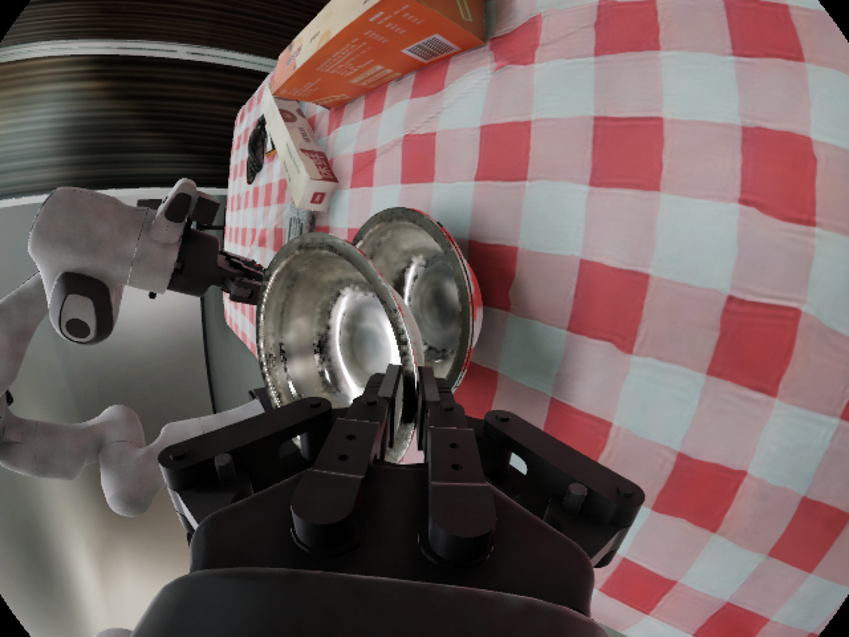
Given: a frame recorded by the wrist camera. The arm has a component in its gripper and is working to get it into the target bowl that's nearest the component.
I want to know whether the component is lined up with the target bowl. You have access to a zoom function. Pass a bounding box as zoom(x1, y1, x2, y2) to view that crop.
zoom(250, 130, 640, 520)
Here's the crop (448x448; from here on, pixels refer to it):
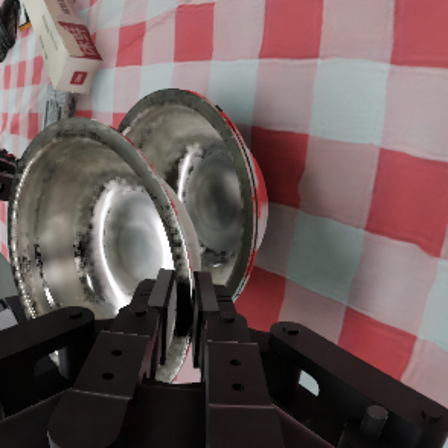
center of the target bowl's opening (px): (162, 207)
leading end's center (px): (141, 249)
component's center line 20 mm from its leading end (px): (113, 257)
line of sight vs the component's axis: 46°
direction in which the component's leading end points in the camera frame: [0.58, -0.13, 0.80]
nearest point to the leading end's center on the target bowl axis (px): (133, 210)
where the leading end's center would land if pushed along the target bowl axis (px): (169, 244)
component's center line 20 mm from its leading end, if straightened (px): (108, 255)

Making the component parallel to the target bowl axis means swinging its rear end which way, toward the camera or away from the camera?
away

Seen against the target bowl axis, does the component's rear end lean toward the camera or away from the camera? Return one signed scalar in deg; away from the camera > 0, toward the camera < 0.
-11

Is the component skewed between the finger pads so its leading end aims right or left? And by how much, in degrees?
right, 36°
